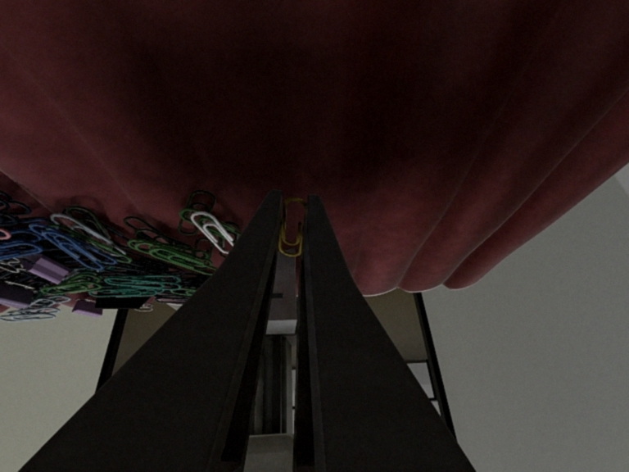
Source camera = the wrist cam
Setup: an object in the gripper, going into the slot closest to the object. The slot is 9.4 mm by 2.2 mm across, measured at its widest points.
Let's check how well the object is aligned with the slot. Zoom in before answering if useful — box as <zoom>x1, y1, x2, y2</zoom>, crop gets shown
<zoom>180, 190, 340, 350</zoom>
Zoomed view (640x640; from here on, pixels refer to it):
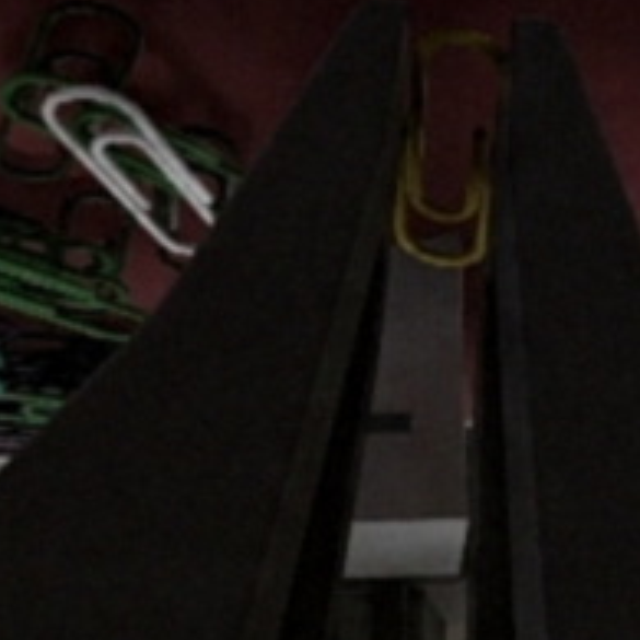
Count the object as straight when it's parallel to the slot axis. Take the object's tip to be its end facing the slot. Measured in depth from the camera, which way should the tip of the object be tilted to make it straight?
Away from the camera
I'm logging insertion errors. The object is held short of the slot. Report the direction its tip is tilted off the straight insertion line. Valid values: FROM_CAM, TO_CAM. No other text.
TO_CAM
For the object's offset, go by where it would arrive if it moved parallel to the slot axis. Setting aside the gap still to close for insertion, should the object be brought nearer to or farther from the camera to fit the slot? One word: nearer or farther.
nearer
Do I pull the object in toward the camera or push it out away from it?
Pull it in toward the camera, 4.0 mm.
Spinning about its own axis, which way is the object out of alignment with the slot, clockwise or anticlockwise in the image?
It's out clockwise.
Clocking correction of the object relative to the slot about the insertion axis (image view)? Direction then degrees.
CCW 16 deg
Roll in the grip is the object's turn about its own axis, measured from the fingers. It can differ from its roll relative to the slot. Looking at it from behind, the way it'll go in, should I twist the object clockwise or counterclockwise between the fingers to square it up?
counterclockwise
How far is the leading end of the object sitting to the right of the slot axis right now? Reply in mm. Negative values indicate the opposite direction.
6.0
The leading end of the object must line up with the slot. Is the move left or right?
left
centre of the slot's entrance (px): (370, 422)
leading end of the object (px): (437, 261)
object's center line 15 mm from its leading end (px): (447, 158)
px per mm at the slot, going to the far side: 9.2
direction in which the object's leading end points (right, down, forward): [-0.12, 0.57, 0.81]
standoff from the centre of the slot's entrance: 29.0 mm
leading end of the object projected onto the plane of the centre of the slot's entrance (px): (428, 386)
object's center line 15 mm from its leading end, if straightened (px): (443, 170)
